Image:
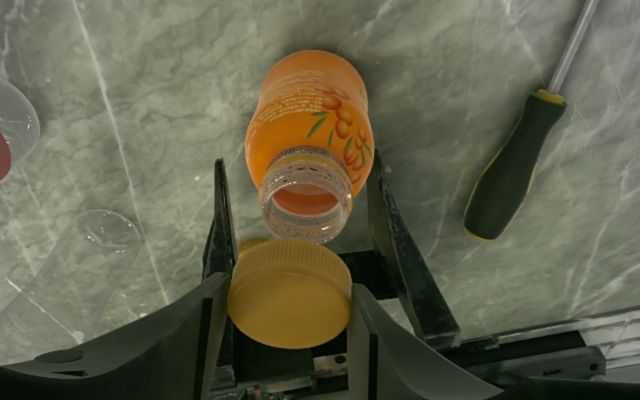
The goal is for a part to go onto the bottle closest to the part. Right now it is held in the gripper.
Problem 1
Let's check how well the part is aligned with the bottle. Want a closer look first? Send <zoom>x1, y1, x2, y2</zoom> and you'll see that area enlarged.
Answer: <zoom>170, 140, 420, 390</zoom>
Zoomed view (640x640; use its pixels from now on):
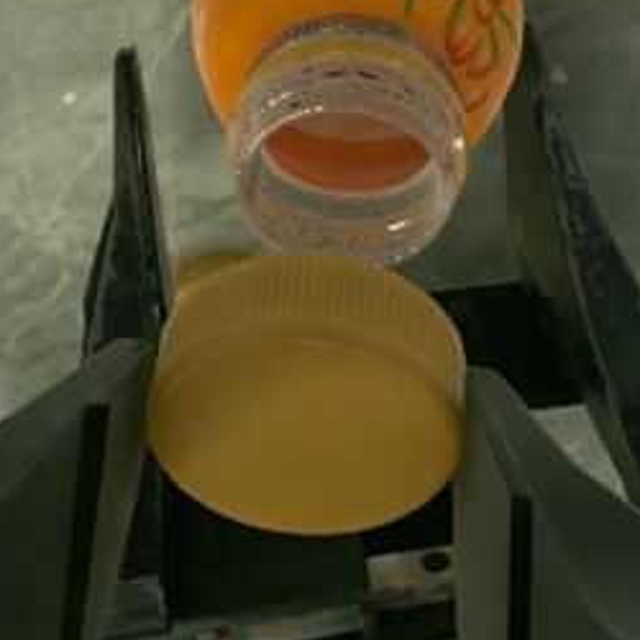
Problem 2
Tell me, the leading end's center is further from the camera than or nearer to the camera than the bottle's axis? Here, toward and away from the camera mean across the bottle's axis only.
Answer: Further
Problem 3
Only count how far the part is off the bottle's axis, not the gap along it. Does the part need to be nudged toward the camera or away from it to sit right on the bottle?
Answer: Toward it
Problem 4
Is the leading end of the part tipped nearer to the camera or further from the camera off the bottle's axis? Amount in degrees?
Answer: Further, 1°
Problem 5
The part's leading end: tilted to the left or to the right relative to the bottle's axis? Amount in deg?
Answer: Right, 1°
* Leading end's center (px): (312, 365)
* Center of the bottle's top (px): (344, 194)
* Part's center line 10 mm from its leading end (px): (305, 425)
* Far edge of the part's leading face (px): (304, 461)
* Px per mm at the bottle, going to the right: 6.3
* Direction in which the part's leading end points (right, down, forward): [0.04, -0.59, 0.81]
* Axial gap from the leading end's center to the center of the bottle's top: 34.5 mm
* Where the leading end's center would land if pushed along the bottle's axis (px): (329, 201)
